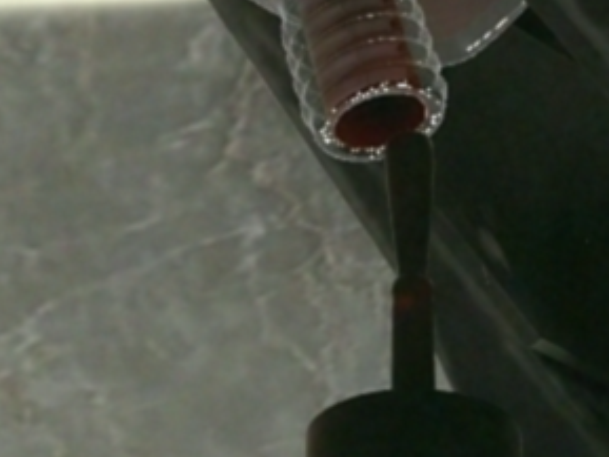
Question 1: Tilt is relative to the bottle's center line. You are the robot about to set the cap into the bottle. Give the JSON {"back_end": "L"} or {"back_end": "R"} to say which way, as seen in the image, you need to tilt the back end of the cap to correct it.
{"back_end": "R"}
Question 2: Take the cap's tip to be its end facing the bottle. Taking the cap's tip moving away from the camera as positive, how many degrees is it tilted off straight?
3°
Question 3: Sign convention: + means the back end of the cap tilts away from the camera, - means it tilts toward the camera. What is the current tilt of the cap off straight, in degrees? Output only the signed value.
-3
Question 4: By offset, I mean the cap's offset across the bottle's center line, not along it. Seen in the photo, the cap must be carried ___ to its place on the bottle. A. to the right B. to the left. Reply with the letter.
B
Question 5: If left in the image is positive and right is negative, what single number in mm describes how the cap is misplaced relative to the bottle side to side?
-1.9 mm
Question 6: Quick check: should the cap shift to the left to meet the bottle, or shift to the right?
It should shift to the left.
